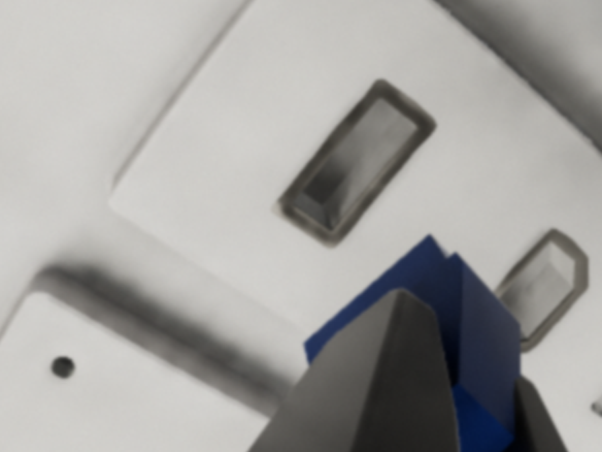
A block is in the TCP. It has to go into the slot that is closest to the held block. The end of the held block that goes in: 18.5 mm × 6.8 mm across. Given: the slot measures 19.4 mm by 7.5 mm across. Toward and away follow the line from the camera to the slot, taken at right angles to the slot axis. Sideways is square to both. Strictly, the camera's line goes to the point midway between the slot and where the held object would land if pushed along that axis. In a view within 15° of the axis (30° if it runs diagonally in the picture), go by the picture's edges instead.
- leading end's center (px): (385, 308)
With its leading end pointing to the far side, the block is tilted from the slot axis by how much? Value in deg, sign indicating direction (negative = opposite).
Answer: 0.8
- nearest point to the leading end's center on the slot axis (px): (401, 253)
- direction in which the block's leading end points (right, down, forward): [-0.24, -0.50, 0.84]
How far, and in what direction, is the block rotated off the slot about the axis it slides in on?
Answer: 9.6 degrees clockwise
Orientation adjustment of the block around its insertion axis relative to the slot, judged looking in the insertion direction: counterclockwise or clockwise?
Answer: counterclockwise
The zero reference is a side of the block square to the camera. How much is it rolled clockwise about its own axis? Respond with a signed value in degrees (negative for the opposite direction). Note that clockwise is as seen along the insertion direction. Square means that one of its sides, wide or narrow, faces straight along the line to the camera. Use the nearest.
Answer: -19.8
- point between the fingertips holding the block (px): (415, 355)
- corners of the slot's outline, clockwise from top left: (379, 96), (420, 128), (332, 232), (290, 204)
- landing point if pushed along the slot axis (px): (343, 210)
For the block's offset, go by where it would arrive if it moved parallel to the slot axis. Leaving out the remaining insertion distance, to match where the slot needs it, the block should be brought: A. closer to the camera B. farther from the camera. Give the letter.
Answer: A
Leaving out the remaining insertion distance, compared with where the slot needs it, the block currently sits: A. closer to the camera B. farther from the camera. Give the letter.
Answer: B
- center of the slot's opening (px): (354, 165)
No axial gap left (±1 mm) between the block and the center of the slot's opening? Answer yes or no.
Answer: no
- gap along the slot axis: 29.8 mm
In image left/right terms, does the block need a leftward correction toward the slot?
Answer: No
